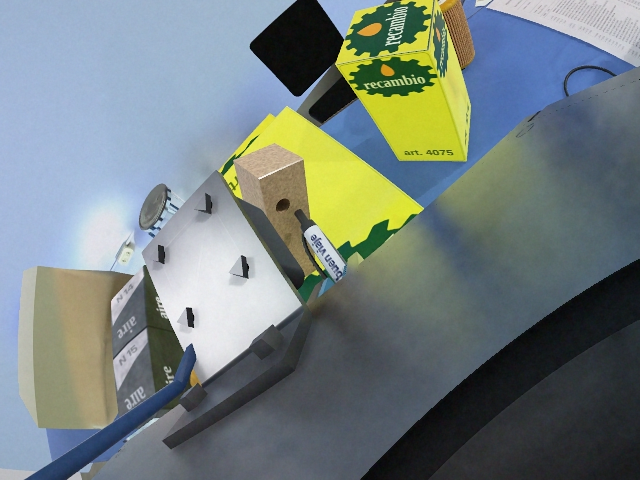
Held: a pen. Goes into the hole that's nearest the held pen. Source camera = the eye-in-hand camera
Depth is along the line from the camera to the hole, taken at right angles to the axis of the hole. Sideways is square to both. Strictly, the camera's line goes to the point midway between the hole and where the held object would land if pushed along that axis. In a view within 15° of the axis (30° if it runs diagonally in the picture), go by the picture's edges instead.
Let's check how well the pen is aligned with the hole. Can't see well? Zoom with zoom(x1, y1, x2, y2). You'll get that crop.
zoom(240, 180, 340, 280)
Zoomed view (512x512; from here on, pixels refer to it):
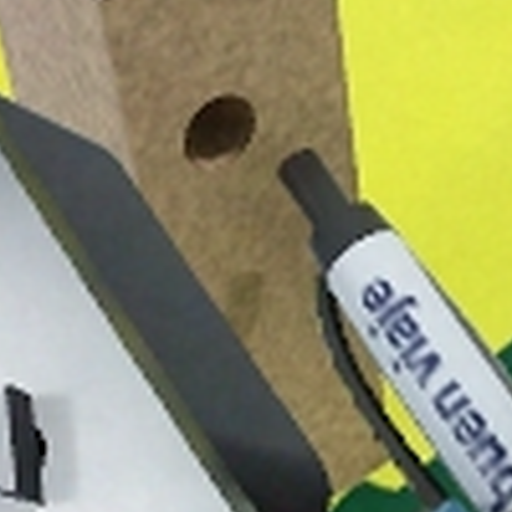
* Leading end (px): (297, 165)
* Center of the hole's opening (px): (220, 133)
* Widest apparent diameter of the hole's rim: 85 px
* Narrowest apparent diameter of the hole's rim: 61 px
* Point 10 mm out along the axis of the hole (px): (272, 173)
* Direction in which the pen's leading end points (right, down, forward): [-0.52, -0.73, 0.46]
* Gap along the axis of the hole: 5 mm
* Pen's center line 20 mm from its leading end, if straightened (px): (411, 249)
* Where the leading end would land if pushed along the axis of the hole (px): (269, 144)
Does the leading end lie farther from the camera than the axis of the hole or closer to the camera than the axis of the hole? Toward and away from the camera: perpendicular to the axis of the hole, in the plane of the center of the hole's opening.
Farther
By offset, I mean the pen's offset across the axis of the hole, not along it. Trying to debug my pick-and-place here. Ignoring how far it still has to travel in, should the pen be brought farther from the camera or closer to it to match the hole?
Closer
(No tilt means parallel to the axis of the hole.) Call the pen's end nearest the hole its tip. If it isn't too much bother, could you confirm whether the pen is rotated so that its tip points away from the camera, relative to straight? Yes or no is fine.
No
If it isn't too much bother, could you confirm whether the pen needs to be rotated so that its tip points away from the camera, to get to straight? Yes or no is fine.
Yes
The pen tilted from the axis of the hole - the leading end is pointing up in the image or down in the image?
Up
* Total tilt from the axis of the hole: 17.6°
